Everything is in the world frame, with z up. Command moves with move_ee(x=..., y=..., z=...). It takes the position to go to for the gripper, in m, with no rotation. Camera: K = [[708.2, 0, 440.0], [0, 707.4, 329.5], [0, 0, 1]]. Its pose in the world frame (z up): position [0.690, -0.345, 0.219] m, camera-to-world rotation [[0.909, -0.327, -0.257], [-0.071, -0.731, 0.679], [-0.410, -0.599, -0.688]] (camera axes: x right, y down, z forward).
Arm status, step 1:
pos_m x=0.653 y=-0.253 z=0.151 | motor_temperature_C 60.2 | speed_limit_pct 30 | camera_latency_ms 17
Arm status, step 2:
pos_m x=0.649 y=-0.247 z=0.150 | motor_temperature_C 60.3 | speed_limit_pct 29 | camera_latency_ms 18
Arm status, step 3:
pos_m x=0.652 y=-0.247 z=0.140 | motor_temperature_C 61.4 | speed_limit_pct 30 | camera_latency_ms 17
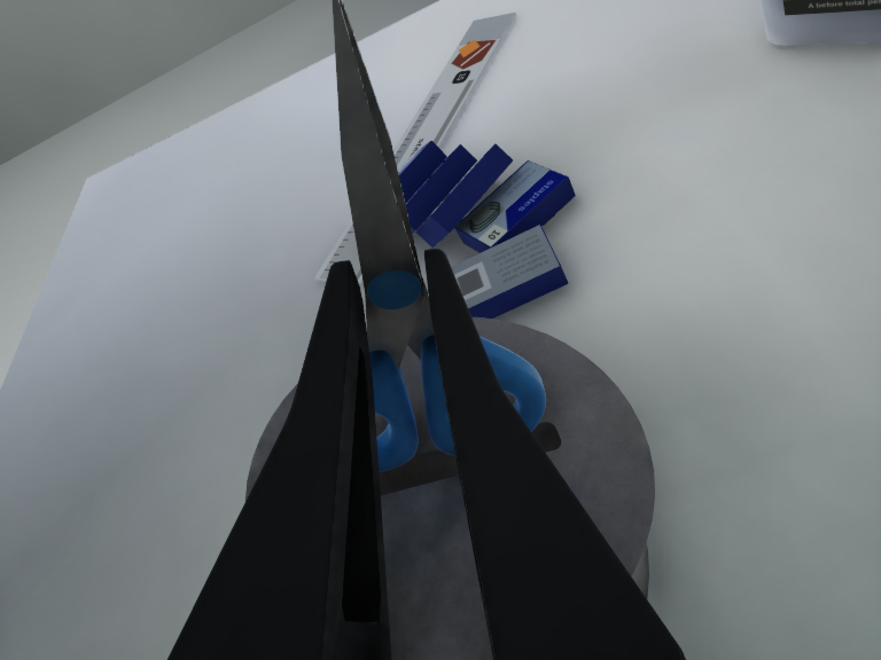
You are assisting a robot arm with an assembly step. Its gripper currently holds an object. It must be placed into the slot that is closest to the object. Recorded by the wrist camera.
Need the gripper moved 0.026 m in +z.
move_ee(x=0.652, y=-0.247, z=0.166)
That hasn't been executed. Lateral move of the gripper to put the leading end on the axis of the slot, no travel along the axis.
move_ee(x=0.656, y=-0.250, z=0.139)
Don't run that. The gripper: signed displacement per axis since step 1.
x=-0.001 y=0.006 z=-0.011
